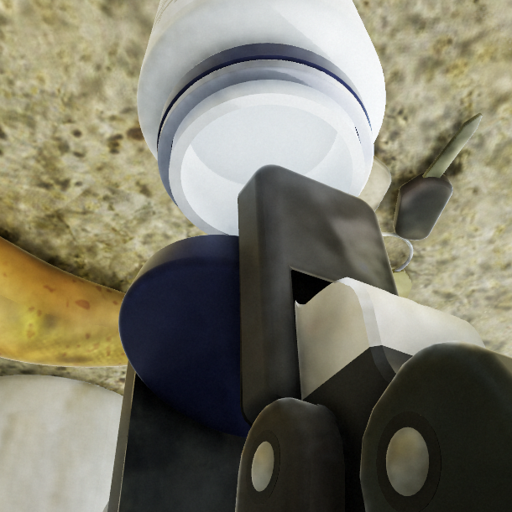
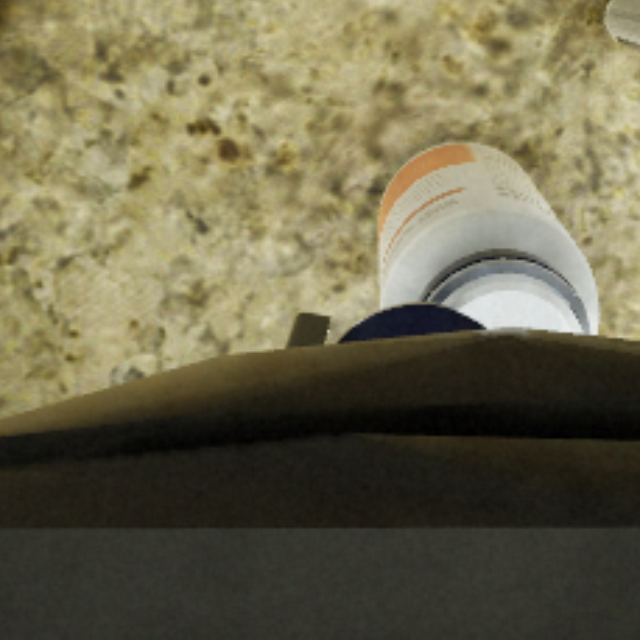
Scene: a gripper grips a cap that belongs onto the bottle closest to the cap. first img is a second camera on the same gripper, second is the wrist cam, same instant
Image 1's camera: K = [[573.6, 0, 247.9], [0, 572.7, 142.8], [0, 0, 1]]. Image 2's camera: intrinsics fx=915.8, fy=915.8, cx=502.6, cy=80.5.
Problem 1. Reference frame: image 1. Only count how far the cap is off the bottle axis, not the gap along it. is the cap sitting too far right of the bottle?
no
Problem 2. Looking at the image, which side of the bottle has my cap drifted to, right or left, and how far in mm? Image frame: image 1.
Left, 5.2 mm
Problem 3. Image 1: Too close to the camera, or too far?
Too far.
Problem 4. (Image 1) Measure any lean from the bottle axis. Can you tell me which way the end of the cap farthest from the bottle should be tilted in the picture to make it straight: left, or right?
Right
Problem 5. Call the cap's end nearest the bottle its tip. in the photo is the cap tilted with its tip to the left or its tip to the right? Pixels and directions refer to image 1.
right
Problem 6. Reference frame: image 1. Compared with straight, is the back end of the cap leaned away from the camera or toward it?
Toward the camera
